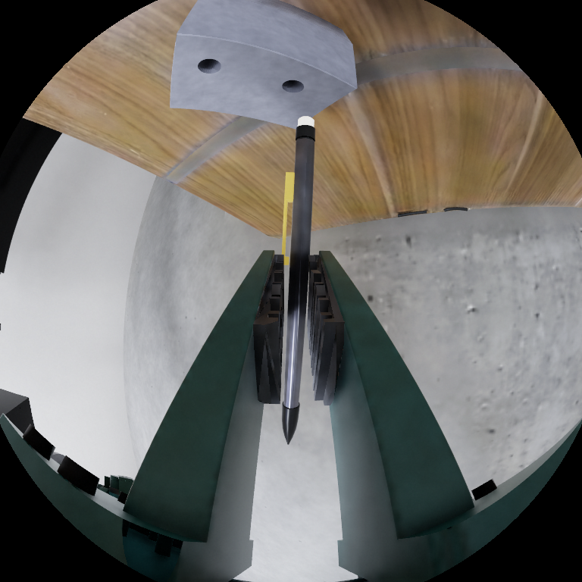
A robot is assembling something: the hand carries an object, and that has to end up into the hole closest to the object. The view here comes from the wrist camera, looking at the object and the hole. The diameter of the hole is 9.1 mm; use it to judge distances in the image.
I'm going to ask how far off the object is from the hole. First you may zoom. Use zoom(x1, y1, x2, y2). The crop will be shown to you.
zoom(240, 70, 360, 190)
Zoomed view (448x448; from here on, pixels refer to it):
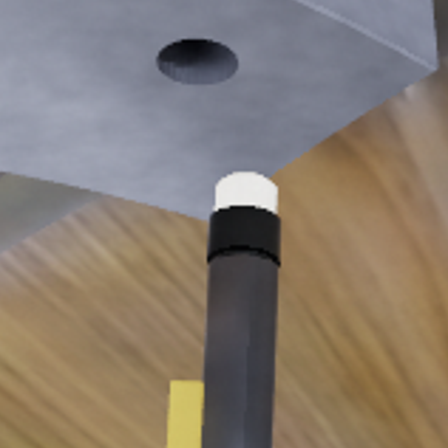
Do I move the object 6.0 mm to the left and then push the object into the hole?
Yes. It's already straight, so go ahead.
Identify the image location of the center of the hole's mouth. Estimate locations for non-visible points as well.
[197, 62]
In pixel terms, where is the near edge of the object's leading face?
[248, 169]
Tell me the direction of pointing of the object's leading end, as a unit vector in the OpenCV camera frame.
[0.05, -0.97, -0.22]
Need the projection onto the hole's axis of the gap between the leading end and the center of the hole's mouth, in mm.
18.2 mm
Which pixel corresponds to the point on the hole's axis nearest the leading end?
[188, 182]
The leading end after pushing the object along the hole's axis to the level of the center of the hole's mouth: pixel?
[252, 64]
